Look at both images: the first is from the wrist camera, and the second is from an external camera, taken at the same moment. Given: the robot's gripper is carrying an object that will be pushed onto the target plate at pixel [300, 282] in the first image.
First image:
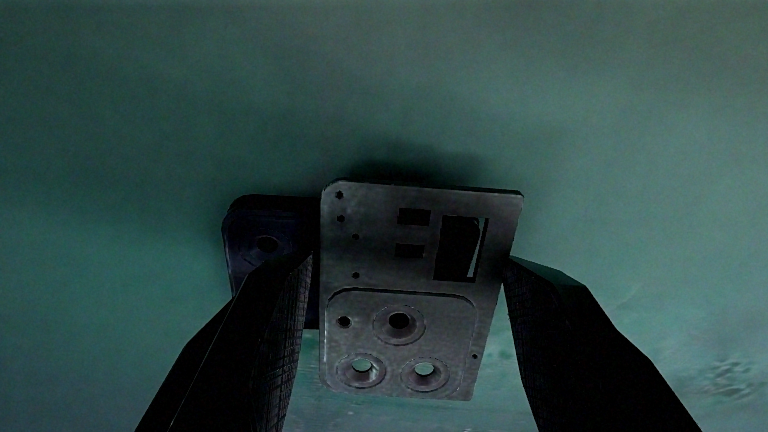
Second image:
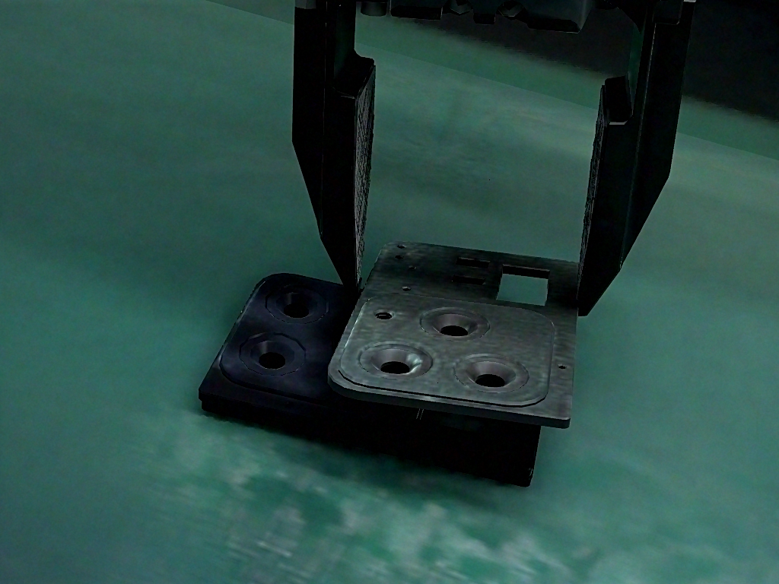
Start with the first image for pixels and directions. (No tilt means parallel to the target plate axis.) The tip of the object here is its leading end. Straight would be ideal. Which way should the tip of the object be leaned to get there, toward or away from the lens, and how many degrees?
Toward the lens, 9°
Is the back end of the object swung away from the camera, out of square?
No
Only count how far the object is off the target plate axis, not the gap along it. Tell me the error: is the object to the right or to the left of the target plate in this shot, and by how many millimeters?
To the right, 31.8 millimeters
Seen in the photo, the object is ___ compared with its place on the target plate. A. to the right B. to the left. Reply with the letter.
A
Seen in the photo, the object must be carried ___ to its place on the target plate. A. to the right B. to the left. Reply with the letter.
B
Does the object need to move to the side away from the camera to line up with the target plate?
Yes
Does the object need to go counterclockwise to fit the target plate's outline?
No
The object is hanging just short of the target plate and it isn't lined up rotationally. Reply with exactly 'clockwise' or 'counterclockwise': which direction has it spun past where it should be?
counterclockwise
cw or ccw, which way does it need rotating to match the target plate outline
cw
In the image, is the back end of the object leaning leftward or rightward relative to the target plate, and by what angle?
Leftward, 5°
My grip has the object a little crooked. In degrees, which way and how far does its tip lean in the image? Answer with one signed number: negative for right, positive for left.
-5°
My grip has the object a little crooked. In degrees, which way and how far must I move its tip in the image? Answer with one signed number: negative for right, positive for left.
5°
